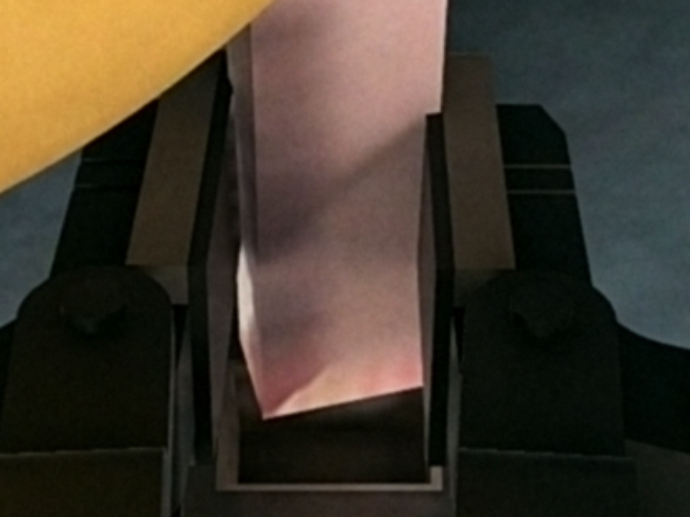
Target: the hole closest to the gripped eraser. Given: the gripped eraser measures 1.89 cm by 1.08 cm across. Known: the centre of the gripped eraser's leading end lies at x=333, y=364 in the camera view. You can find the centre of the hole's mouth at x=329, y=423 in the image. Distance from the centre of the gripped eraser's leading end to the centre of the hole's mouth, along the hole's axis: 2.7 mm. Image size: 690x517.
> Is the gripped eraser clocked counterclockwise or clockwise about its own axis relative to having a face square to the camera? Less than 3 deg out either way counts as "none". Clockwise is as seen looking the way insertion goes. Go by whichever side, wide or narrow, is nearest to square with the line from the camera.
Counterclockwise
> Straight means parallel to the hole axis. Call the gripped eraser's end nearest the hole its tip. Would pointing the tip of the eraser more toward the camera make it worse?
Yes
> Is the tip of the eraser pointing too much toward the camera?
Yes
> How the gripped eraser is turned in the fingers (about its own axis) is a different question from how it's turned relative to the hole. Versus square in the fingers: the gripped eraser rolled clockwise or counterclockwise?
Counterclockwise
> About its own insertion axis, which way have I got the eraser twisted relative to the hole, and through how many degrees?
Counterclockwise, through 16.2 degrees.
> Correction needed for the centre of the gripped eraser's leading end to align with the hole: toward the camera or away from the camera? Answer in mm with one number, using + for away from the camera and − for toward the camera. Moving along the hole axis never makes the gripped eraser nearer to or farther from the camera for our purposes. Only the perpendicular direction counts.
-6
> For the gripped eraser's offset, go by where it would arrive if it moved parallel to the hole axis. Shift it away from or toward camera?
Toward
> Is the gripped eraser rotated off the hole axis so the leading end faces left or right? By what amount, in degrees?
1.4 deg left
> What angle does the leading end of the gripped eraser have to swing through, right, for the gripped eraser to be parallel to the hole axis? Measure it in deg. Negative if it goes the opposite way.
1.4
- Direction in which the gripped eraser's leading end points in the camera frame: [-0.05, 0.69, 0.72]
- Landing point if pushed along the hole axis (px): x=333, y=375
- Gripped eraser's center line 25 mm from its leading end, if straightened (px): x=330, y=247
